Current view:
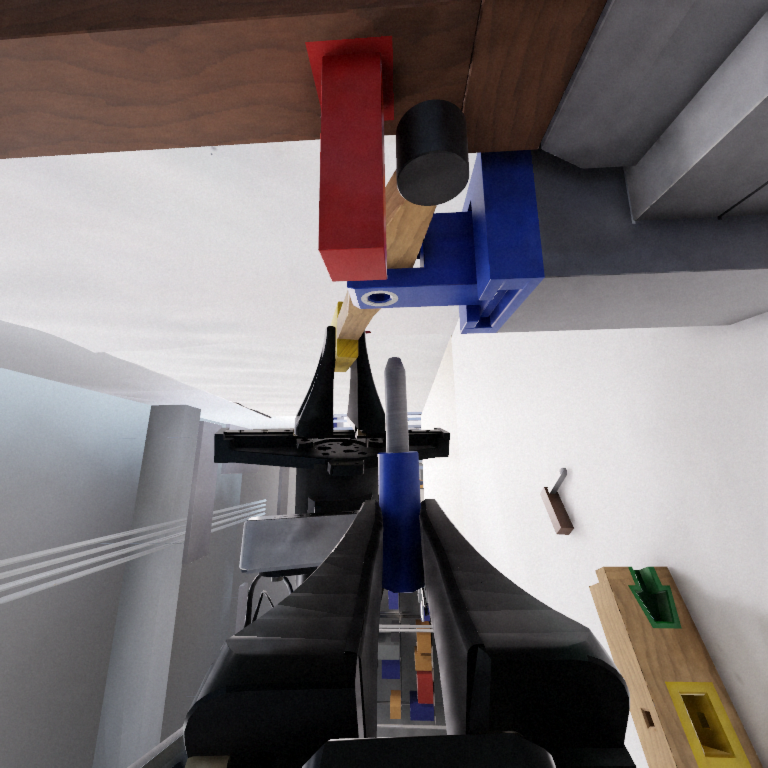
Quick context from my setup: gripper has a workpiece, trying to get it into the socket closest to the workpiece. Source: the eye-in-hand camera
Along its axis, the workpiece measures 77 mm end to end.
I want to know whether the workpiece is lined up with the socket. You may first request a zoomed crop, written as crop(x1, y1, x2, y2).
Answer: crop(240, 240, 480, 480)
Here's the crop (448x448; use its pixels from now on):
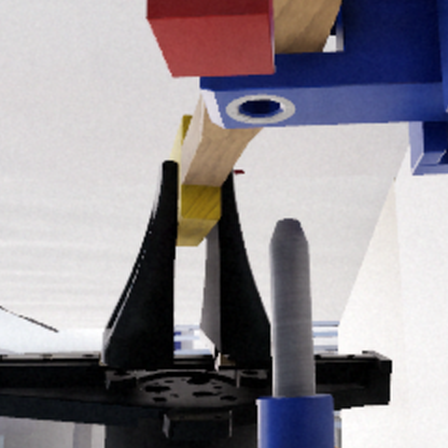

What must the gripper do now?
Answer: Shift the workpiece 4.9 mm left and 6.4 mm to the far side. Then slide it straight in.

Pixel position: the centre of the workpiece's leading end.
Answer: (288, 220)

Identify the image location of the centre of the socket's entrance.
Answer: (260, 109)

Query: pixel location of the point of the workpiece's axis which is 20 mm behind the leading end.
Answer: (291, 321)

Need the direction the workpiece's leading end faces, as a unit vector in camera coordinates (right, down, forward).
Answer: [-0.03, -0.98, 0.17]

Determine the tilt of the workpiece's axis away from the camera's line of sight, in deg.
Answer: 76

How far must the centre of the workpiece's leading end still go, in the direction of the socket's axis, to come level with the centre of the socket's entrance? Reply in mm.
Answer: 26.5 mm

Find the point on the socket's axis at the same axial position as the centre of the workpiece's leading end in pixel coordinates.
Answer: (264, 229)

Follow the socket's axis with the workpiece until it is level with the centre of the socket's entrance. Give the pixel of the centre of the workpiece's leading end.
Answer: (283, 95)
